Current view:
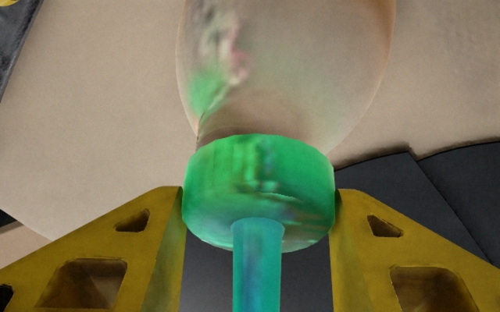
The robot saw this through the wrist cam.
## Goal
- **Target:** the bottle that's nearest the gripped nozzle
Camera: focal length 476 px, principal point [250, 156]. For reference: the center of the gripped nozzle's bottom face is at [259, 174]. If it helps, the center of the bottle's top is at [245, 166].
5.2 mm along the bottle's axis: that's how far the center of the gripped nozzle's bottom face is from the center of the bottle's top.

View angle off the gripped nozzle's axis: 58°
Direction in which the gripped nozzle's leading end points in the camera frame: [0.04, -0.83, 0.56]
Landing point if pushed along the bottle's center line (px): [264, 158]
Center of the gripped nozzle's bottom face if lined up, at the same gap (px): [240, 183]

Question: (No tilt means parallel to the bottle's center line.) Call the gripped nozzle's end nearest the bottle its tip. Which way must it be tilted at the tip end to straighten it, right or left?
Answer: right

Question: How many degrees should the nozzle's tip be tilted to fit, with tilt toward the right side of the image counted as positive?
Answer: 11°

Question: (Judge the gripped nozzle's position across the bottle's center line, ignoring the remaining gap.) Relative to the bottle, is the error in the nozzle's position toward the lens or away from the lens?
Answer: Toward the lens

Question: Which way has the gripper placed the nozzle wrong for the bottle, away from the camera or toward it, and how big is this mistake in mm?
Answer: Toward the camera, 4 mm.

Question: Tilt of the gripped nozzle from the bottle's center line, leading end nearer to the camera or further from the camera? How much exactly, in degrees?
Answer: 10° nearer

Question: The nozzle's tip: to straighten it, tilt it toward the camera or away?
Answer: Away, by 10°.

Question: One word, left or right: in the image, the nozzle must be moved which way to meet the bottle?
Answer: left

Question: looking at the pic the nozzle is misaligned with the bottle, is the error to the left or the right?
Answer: to the right
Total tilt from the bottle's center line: 15°
